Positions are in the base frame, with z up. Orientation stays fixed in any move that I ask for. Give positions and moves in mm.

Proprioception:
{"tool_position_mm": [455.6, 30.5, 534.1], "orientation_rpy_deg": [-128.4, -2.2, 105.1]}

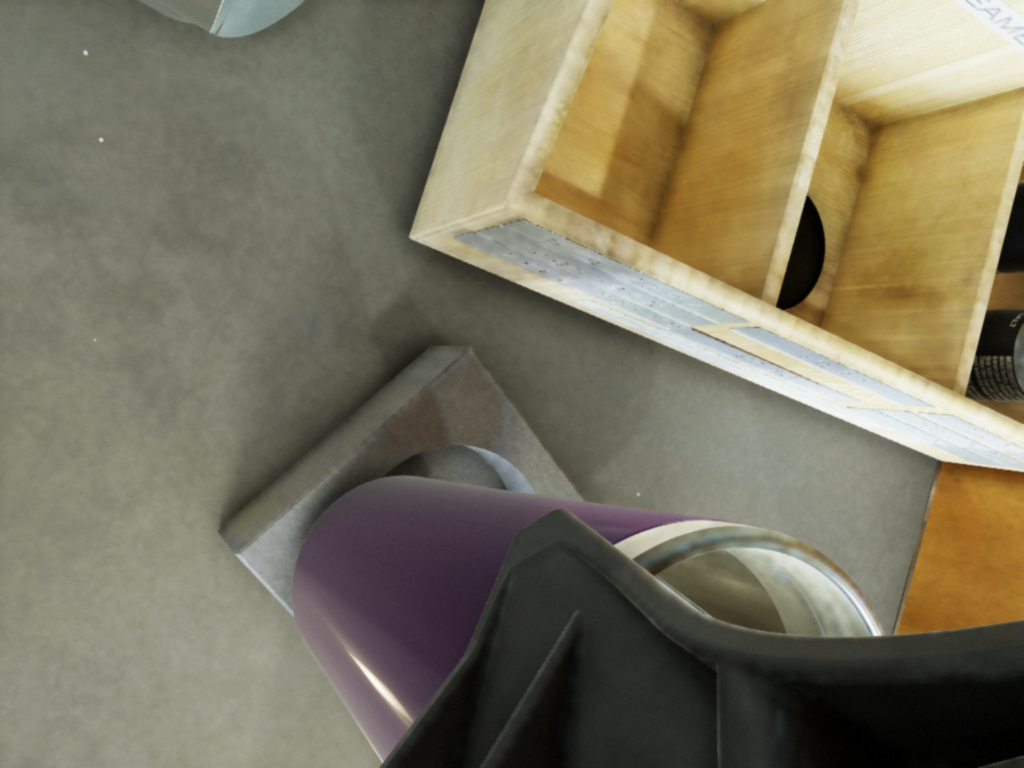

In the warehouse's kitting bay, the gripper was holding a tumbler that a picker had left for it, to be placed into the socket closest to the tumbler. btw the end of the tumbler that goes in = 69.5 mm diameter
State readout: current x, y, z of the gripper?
[455.6, 30.5, 534.1]
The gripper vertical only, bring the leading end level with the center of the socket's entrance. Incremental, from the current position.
[0.0, 0.0, -5.7]
